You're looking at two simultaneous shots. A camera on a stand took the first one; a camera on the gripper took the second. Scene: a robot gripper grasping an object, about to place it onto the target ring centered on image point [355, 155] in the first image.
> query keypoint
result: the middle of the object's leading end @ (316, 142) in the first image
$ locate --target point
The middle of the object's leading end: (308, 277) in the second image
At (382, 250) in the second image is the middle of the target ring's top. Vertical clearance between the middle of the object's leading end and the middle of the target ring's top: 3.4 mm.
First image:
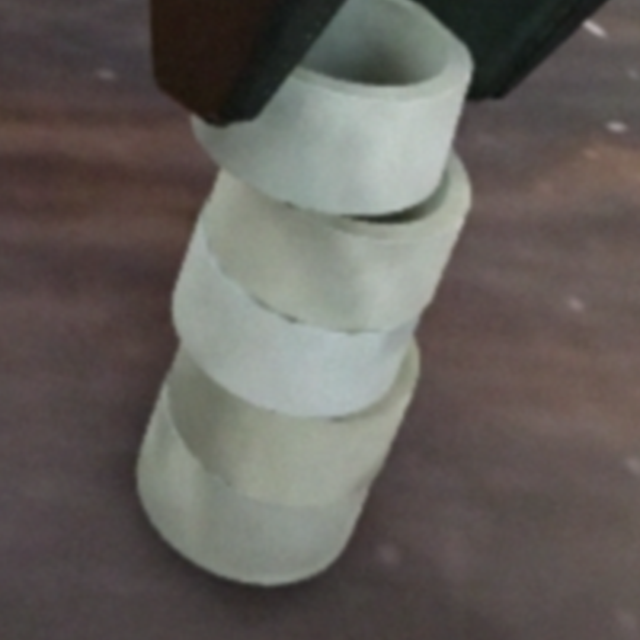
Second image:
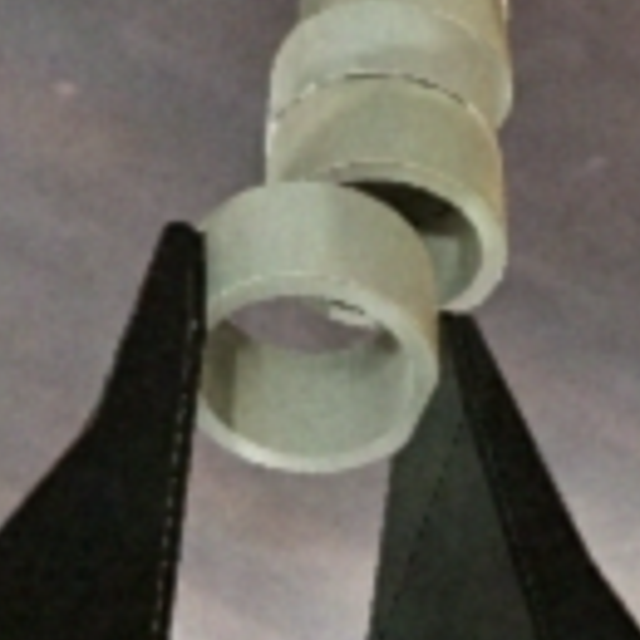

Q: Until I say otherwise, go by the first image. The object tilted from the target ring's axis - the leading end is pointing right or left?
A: Right
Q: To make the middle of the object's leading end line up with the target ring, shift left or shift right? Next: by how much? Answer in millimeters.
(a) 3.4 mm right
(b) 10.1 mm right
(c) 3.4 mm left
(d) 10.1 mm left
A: a
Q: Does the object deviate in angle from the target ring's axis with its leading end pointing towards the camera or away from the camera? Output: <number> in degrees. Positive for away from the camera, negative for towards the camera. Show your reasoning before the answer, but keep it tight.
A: If it were straight, the object would be seen about 56° from end-on
It's seen about 61° from end-on
Its rear end leans 61 - 56 = 5° away from the camera, so its leading end points towards the camera
=> -5
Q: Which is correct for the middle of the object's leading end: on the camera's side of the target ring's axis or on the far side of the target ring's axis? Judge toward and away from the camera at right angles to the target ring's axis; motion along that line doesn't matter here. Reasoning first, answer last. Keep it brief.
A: The first image: leading end at (316, 142), target ring at (355, 155)
The second image: leading end at (308, 277), target ring at (382, 250)
Let g be the gap along the axis, d the offset away from the first image's camera, and s the offset to the right in the first image
s ≈ -3.4 mm
In the first image it looks -0.1 mm out along the axis: 0.83 g + 0.55 d + 0.01 s = -0.1
In the second image it looks -6.3 mm across the axis (right is positive): 0.86 d + 0.52 s = -6.3
Solving: g = 3.4 mm, d = -5.3 mm
=> Camera's side
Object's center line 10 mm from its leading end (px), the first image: (345, 34)
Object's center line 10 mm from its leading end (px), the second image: (304, 374)
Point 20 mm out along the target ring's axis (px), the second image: (380, 469)
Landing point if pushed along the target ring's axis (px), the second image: (309, 244)
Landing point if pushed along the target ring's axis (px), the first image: (304, 174)
